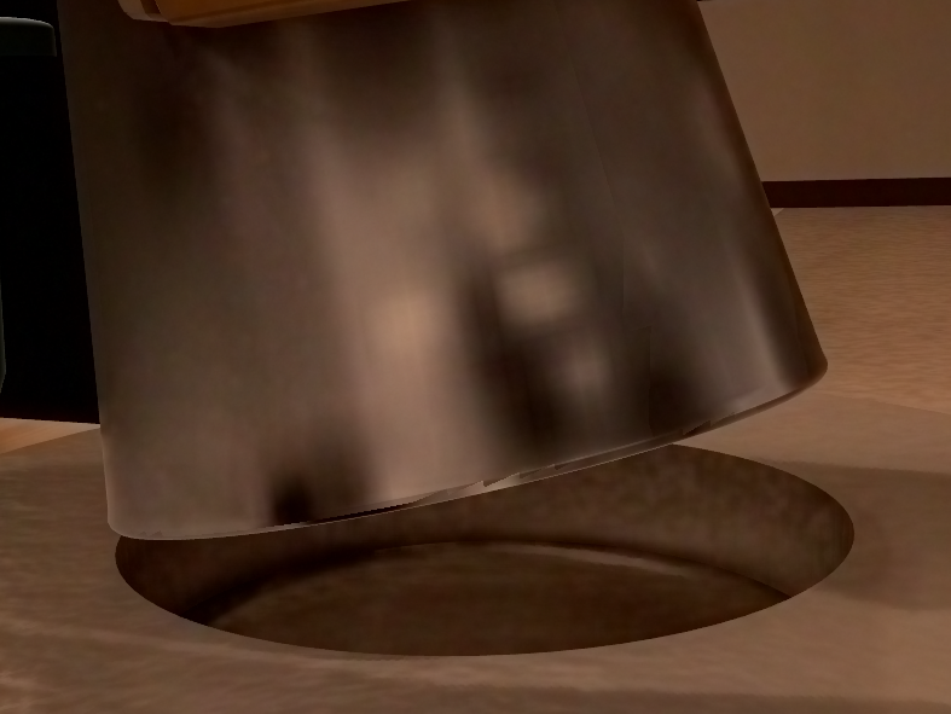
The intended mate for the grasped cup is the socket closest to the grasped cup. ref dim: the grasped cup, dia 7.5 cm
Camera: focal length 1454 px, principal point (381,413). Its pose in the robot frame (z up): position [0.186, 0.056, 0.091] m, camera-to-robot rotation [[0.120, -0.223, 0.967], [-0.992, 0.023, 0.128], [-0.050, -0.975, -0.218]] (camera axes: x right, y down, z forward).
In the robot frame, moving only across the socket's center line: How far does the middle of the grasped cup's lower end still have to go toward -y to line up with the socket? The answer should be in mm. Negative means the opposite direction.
1.2
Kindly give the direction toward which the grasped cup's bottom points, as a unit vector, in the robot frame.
[-0.11, -0.19, -0.98]
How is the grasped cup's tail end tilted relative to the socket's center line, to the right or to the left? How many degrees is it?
10° left
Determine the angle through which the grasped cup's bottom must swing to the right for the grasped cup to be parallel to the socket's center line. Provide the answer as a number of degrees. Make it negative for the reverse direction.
-10
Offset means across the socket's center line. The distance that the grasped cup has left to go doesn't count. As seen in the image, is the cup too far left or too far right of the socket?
Too far left
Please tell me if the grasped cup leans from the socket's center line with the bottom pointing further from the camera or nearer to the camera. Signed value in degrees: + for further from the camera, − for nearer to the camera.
-7
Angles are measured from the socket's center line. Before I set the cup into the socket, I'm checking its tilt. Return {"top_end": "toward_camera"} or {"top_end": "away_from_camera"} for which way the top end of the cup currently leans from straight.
{"top_end": "away_from_camera"}
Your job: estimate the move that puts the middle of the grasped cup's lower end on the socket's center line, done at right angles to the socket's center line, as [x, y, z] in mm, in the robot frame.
[0.4, -1.2, 0.0]
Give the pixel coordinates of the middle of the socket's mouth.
(478,518)
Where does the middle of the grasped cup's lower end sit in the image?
(463,443)
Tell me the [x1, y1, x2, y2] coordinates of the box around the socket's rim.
[115, 433, 852, 656]
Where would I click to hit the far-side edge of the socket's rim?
(473,434)
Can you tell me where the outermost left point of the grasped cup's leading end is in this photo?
(120,518)
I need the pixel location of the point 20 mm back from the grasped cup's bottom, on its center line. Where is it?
(421,256)
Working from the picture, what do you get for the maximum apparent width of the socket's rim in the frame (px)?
736
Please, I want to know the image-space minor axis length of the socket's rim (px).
220
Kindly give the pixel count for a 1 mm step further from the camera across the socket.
2.7
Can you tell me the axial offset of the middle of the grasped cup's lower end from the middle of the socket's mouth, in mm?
8.4
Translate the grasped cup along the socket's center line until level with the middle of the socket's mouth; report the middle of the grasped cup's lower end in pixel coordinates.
(466,519)
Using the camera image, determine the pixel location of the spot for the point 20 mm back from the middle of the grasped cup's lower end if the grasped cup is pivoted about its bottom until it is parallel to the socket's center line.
(456,252)
